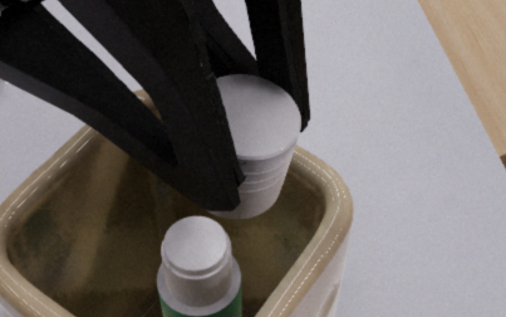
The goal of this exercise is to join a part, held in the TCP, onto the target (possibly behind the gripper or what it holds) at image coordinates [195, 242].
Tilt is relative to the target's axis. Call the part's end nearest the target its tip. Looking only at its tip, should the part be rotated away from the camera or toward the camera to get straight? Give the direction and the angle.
Toward the camera, 2°

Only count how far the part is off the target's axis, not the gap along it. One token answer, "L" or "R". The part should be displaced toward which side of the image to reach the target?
L

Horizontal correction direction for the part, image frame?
left

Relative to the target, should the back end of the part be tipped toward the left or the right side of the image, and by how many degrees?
Toward the left side, 8 degrees

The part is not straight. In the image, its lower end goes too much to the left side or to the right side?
left

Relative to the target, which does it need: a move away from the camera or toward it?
toward

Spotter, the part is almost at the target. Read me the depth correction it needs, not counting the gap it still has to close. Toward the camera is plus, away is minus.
+6 mm
